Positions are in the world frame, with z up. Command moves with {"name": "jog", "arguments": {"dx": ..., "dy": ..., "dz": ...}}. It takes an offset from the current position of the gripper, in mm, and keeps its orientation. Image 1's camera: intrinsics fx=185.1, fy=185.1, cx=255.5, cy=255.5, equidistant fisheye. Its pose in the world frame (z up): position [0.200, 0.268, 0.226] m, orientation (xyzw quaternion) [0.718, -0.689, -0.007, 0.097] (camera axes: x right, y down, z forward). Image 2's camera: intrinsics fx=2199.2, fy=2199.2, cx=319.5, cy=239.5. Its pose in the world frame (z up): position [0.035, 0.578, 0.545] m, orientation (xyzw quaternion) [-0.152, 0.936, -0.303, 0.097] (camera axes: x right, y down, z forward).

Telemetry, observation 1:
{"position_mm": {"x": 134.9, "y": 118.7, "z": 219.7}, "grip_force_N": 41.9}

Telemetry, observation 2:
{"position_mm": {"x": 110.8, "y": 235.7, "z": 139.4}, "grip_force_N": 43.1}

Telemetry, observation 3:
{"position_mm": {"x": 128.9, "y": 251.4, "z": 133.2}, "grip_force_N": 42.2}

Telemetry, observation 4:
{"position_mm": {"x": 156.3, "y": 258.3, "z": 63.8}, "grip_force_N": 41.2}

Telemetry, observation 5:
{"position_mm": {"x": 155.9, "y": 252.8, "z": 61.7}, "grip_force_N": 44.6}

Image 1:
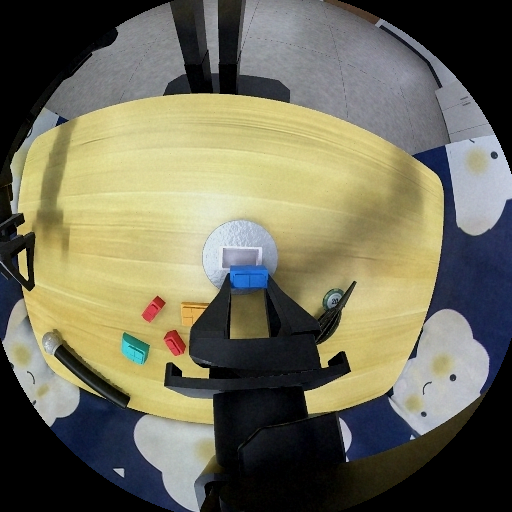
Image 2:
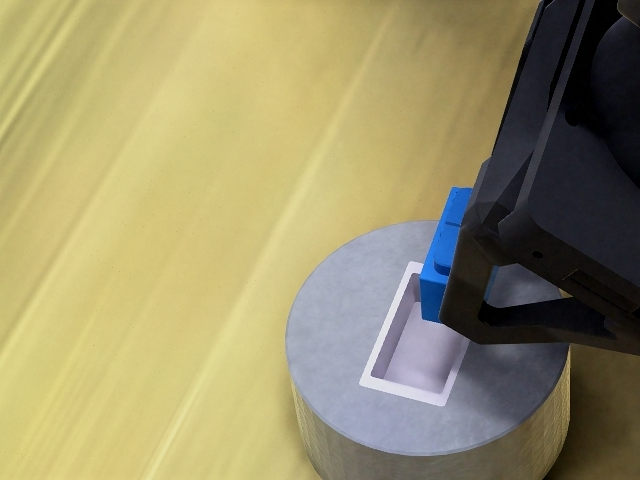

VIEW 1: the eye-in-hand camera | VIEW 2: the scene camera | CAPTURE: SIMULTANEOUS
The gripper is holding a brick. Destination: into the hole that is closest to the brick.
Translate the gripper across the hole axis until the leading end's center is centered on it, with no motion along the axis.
{"name": "jog", "arguments": {"dx": 10.2, "dy": 6.0, "dz": 0.0}}
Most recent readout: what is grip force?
44.6 N
